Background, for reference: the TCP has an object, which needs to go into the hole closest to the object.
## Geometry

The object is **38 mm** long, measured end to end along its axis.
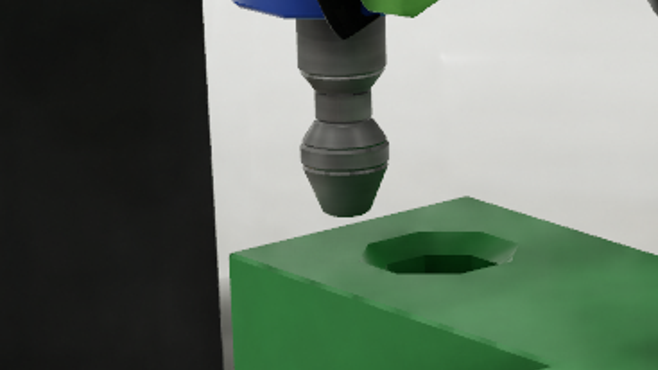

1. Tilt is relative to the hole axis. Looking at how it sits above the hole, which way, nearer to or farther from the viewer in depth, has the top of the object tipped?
Away from the viewer
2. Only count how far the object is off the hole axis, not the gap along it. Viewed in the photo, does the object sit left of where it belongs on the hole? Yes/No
Yes
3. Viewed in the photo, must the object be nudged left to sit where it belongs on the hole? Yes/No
No
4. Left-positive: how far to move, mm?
-7.1 mm
